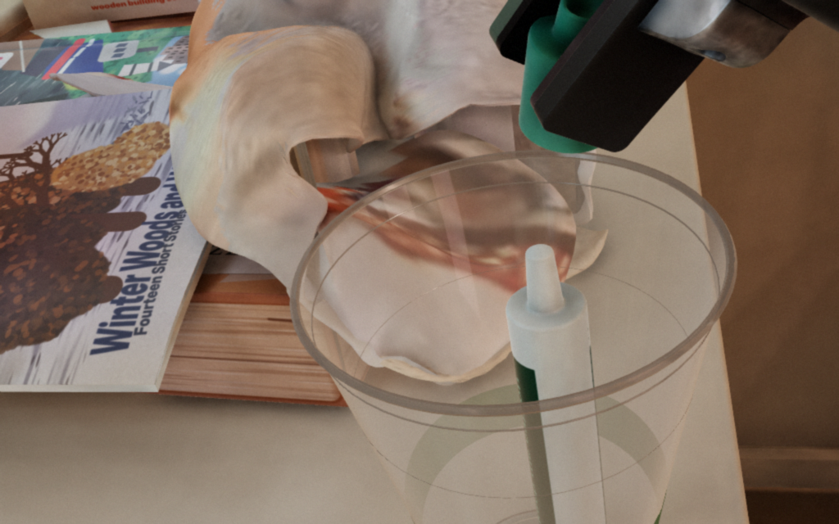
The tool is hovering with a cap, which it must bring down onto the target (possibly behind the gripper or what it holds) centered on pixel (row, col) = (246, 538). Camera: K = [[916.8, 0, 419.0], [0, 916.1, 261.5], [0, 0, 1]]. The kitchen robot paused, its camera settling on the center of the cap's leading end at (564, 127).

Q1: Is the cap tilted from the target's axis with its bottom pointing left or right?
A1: Left
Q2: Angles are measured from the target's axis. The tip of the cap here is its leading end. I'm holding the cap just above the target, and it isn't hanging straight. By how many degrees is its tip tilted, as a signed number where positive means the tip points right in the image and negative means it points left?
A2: -12°
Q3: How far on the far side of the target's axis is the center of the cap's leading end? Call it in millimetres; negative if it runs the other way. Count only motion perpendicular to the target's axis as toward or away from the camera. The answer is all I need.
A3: 5
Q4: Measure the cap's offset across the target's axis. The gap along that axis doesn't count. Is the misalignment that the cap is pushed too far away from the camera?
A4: Yes
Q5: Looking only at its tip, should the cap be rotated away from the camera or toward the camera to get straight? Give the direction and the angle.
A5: Toward the camera, 12°
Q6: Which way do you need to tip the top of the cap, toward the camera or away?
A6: away
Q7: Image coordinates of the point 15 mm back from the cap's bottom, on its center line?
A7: (577, 64)
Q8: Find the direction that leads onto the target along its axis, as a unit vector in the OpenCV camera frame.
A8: [0.16, 0.81, 0.56]
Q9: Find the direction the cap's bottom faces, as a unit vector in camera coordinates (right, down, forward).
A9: [-0.05, 0.68, 0.73]
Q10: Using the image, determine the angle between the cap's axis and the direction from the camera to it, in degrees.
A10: 53
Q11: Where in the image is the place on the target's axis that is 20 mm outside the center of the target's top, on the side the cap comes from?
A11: (530, 164)
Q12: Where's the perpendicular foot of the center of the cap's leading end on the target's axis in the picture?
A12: (527, 142)
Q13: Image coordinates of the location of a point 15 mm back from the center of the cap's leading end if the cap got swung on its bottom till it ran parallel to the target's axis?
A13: (558, 57)
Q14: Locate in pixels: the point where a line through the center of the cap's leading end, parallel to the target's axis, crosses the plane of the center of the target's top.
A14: (572, 231)
